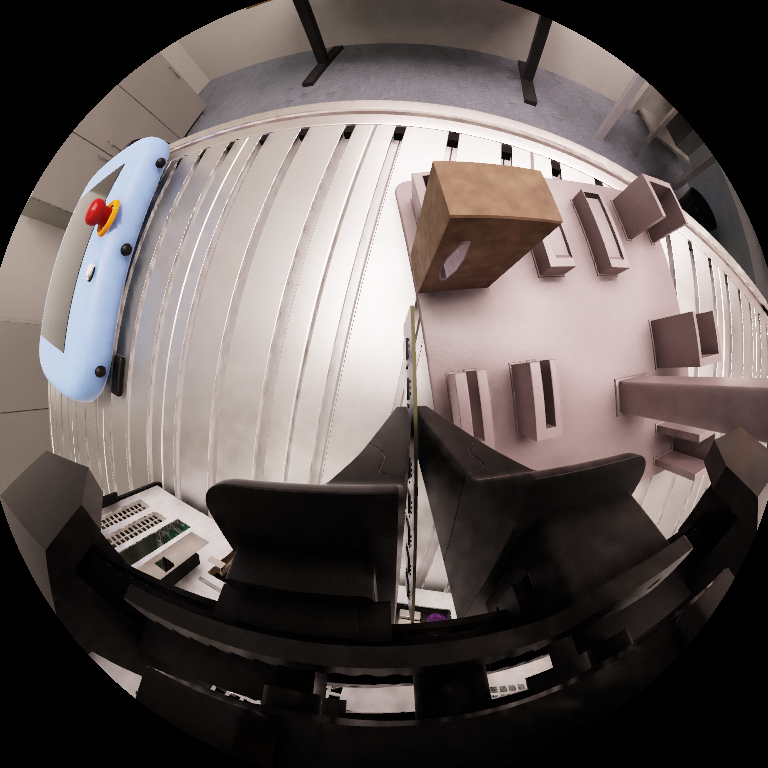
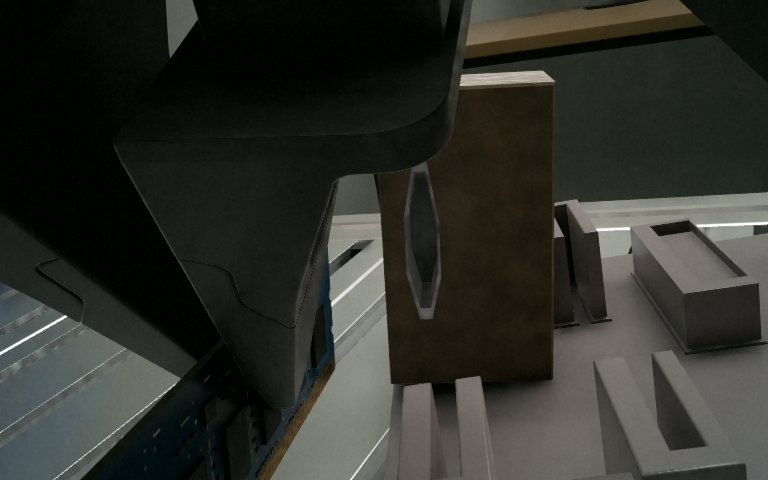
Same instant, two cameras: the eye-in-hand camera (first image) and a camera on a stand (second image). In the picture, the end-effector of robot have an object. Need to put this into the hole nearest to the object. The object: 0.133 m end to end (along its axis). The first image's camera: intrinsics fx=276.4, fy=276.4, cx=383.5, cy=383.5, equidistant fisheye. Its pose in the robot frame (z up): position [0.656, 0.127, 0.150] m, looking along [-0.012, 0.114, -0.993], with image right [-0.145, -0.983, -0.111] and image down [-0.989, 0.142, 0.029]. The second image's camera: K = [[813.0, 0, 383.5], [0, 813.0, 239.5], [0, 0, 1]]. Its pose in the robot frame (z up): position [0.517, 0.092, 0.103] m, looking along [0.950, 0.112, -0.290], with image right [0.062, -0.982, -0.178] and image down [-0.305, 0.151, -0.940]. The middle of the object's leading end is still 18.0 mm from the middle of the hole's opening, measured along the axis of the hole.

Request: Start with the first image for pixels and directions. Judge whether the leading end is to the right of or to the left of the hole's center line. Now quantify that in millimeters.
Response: Left, 21.6 mm
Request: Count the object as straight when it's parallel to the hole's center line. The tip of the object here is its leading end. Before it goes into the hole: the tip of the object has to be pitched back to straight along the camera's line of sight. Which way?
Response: Toward the lens
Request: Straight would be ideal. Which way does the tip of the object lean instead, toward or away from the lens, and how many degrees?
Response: Away from the lens, 4°
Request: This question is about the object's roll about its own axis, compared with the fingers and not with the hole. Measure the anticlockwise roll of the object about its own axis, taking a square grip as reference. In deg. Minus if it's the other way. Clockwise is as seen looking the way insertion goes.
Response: -1
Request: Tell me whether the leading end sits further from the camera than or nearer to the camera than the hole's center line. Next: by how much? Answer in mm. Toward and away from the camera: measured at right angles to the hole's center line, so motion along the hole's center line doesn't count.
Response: Further, 2.9 mm
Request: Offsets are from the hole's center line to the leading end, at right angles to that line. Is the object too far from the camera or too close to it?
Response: Too far from the camera, by 2.9 mm.
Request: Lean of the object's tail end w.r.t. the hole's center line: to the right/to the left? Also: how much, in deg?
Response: Left, 6 degrees
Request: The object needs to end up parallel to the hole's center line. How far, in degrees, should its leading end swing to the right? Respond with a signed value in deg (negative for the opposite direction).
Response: -6
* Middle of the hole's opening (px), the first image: [452, 263]
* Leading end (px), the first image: [407, 316]
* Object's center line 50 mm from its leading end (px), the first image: [411, 443]
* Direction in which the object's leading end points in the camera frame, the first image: [-0.02, -1.00, 0.03]
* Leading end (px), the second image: [328, 304]
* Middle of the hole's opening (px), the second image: [422, 241]
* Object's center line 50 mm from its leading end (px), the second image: [249, 411]
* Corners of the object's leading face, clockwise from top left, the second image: [321, 237], [327, 237], [335, 368], [330, 368]
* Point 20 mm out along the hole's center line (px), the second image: [420, 270]
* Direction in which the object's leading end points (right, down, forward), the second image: [0.19, -0.26, 0.95]
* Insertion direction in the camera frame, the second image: [0.06, -0.31, 0.95]
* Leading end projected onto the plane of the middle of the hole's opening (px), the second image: [338, 275]
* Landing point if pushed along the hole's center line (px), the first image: [400, 275]
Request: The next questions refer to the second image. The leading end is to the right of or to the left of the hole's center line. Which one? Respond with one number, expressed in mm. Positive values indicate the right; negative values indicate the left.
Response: -17.8
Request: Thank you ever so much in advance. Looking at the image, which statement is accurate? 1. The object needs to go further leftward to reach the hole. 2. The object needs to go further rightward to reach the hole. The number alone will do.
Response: 2
